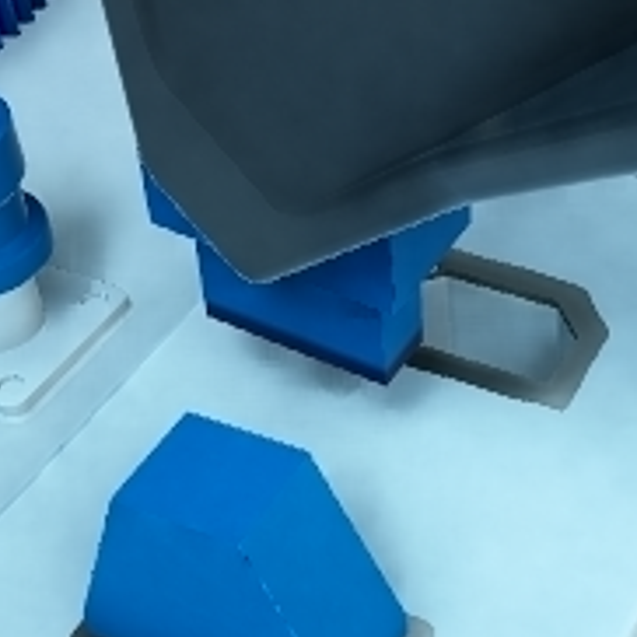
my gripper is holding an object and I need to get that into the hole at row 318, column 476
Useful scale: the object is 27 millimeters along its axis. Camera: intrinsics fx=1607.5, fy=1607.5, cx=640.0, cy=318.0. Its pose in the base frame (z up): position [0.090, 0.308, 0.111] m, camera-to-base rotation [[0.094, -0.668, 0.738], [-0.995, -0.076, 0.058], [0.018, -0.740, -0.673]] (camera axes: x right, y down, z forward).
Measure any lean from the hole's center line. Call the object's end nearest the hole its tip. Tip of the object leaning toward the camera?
No
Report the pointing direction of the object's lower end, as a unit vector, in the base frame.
[0.03, 0.06, -1.00]
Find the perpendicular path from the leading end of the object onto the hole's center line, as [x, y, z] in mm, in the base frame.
[10.9, -10.3, 0.0]
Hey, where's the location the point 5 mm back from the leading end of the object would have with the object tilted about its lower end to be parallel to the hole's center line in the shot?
[313, 273]
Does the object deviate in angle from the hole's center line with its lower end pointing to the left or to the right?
Left
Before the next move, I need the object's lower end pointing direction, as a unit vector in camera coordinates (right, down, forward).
[-0.08, 0.71, 0.70]
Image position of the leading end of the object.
[320, 320]
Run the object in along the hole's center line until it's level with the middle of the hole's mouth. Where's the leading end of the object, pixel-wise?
[332, 395]
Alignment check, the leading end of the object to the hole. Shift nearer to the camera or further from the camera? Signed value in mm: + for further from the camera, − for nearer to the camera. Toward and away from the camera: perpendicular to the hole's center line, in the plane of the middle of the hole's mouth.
7.7
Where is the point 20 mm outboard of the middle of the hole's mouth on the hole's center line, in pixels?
[463, 133]
